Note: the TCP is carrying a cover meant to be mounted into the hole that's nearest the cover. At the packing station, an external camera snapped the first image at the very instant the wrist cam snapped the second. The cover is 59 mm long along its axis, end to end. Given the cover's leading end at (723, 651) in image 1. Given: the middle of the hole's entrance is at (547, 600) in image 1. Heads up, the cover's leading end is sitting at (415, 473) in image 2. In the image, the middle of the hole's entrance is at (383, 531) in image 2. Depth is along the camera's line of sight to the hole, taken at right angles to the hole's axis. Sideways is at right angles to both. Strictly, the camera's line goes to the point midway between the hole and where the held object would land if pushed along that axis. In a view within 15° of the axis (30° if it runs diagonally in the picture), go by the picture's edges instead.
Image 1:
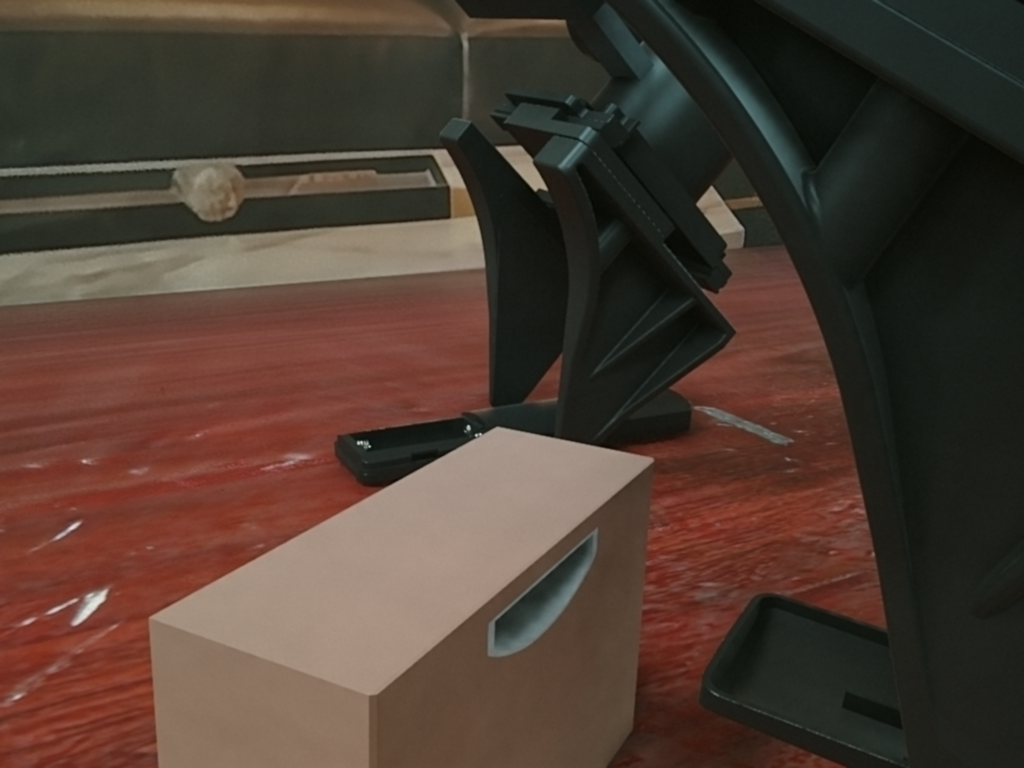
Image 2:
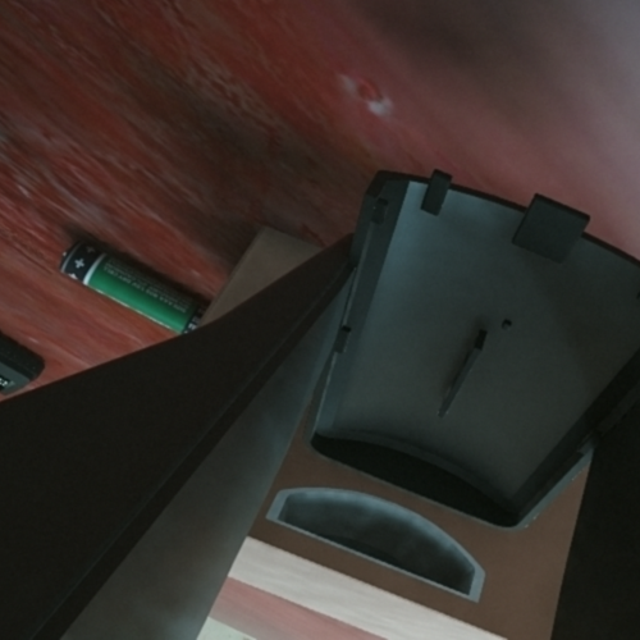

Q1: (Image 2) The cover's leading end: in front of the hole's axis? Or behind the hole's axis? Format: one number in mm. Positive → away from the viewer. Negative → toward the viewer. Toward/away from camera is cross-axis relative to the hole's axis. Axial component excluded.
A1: 0.4
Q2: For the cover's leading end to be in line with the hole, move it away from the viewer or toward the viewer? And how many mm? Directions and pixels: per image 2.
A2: Toward, 0.4 mm
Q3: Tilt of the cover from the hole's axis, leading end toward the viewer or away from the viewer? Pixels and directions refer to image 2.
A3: Toward
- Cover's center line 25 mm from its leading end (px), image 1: (884, 710)
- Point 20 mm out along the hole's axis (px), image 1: (656, 630)
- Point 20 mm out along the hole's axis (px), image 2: (402, 499)
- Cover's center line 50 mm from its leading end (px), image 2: (525, 277)
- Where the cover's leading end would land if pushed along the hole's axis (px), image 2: (382, 528)
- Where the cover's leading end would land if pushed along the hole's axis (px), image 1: (548, 602)
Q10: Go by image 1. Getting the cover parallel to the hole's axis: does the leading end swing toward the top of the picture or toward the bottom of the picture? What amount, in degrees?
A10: Down, 5°
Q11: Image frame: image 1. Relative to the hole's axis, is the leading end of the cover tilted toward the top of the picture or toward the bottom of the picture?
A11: Up
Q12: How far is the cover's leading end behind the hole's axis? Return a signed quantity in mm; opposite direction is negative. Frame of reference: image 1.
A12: 0.5
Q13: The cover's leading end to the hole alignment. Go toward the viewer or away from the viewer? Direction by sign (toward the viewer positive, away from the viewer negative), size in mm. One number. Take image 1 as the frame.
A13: 0.5
